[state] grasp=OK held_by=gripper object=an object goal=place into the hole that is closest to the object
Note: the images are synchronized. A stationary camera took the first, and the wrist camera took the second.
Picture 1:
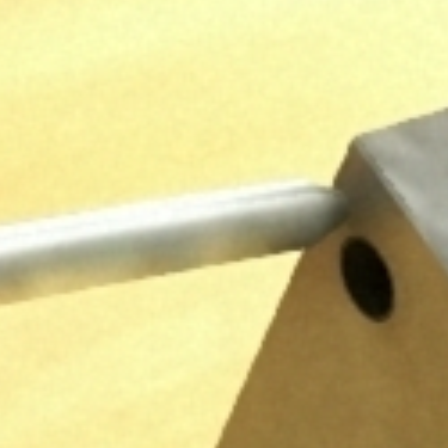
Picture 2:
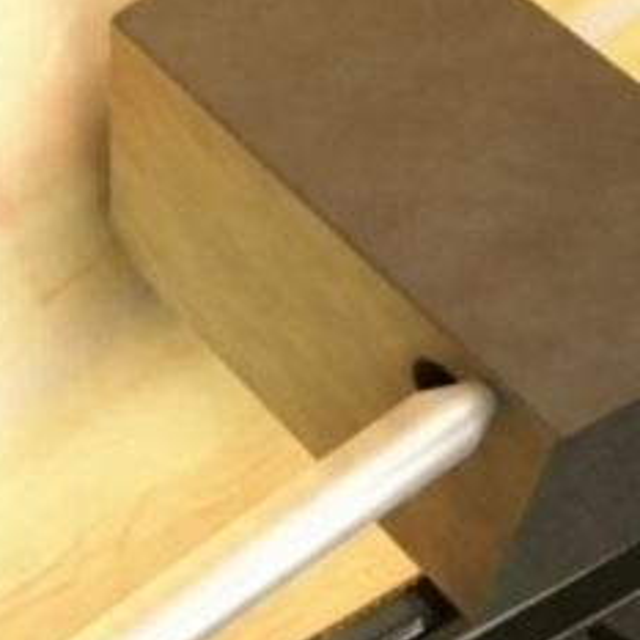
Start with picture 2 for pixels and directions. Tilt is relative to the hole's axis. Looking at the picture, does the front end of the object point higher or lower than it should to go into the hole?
higher
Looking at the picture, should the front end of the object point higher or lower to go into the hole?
lower
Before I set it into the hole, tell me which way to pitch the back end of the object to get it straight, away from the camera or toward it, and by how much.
Away from the camera by 7.1°
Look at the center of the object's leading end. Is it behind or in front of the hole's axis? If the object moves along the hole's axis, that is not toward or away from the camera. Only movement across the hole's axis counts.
In front
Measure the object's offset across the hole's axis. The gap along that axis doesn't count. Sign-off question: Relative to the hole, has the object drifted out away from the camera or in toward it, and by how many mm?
In toward the camera, 6.7 mm
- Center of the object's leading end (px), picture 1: (339, 207)
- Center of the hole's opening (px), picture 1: (366, 279)
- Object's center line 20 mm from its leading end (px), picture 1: (140, 237)
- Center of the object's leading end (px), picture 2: (482, 395)
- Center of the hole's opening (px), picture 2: (445, 397)
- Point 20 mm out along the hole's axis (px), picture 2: (232, 517)
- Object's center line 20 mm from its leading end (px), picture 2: (285, 533)
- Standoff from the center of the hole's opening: 0.4 mm
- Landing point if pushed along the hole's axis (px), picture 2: (486, 392)
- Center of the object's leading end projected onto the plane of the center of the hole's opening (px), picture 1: (342, 206)
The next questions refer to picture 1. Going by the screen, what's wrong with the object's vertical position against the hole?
It's high
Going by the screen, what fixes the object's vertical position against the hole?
Bring it lower
